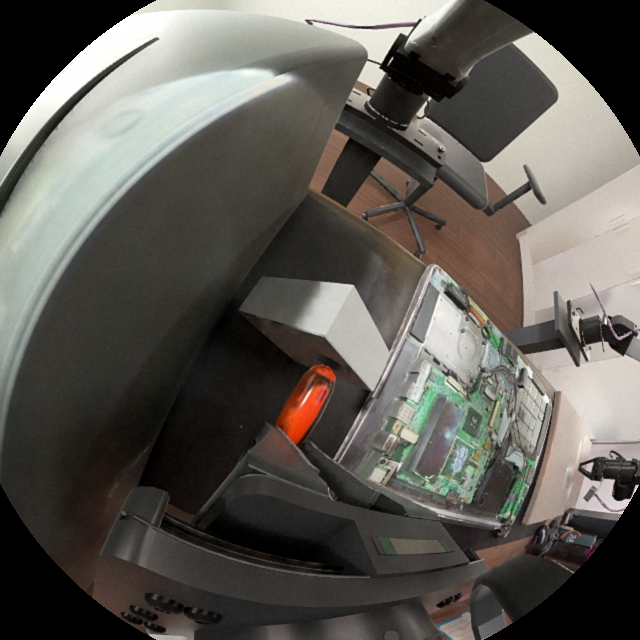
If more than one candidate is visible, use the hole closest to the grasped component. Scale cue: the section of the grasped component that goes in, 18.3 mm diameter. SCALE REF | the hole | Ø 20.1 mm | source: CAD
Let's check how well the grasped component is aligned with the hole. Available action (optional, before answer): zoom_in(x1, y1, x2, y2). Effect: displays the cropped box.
zoom_in(260, 330, 400, 470)
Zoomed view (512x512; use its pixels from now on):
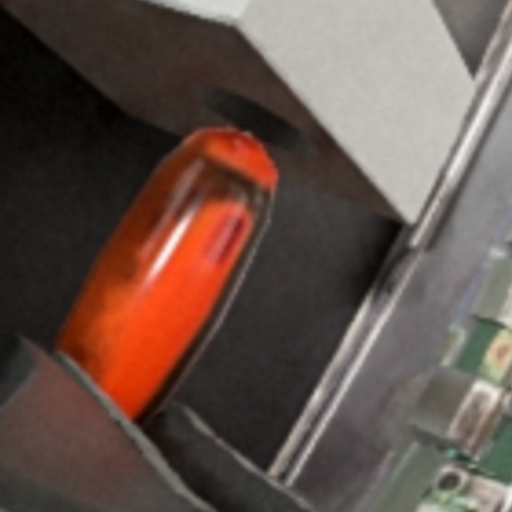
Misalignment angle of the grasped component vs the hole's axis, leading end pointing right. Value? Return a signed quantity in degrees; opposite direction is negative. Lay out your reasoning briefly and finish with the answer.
Leading end at (245, 137)
30 mm back along its center line: (143, 319)
If it were straight, that would be at (142, 319)
The difference has a component of 0.2 px right
At about 7.2 px/mm, that's 0.2 / 7.2 = 0.0 mm
Its tail end leans asin(0.0 / 30) = 0° that way
Answer: 0
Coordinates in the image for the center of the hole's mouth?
(255, 120)
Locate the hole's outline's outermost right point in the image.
(317, 154)
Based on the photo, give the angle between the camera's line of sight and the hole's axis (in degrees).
78°
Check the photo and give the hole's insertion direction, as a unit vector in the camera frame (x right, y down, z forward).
[0.48, -0.81, 0.34]
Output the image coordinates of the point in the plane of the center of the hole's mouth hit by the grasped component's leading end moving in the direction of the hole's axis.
(252, 123)
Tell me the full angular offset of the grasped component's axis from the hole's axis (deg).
0°
